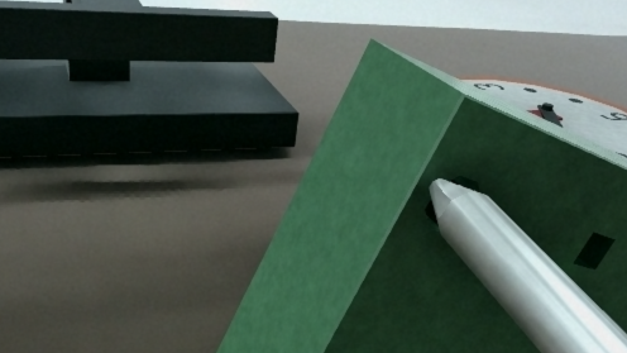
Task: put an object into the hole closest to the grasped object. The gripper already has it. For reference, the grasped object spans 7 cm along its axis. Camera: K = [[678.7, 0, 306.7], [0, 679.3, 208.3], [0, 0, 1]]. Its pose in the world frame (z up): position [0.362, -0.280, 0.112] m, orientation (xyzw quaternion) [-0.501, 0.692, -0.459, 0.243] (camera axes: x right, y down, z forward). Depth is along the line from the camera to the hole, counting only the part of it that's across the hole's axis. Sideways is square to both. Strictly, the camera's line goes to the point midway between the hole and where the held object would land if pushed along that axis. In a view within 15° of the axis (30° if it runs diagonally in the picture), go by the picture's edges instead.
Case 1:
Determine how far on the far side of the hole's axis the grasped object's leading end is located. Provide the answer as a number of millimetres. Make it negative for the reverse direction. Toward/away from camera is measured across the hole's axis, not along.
-6
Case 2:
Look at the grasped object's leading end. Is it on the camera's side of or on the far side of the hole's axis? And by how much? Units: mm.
camera's side, 6 mm
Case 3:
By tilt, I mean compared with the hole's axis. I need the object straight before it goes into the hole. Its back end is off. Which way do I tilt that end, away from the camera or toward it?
Toward the camera.
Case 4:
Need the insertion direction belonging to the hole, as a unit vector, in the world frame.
[1.00, 0.00, 0.00]
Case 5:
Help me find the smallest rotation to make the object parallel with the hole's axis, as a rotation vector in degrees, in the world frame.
[0, 7, 0]
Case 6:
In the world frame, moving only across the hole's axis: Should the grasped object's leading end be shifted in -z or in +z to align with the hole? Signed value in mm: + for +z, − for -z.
-4
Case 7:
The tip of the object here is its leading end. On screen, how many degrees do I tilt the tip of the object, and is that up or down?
5°, down
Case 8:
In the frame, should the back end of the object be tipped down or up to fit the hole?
up
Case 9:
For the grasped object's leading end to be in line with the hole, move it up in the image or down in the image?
down
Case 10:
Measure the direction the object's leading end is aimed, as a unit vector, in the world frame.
[0.99, 0.00, 0.12]
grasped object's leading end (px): [436, 185]
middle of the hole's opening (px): [453, 205]
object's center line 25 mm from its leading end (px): [554, 313]
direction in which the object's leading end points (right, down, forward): [-0.37, -0.57, 0.73]
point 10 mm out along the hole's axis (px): [496, 241]
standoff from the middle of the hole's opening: 1 mm
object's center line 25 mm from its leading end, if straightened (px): [563, 291]
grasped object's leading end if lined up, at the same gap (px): [458, 209]
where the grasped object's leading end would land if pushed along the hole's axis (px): [431, 181]
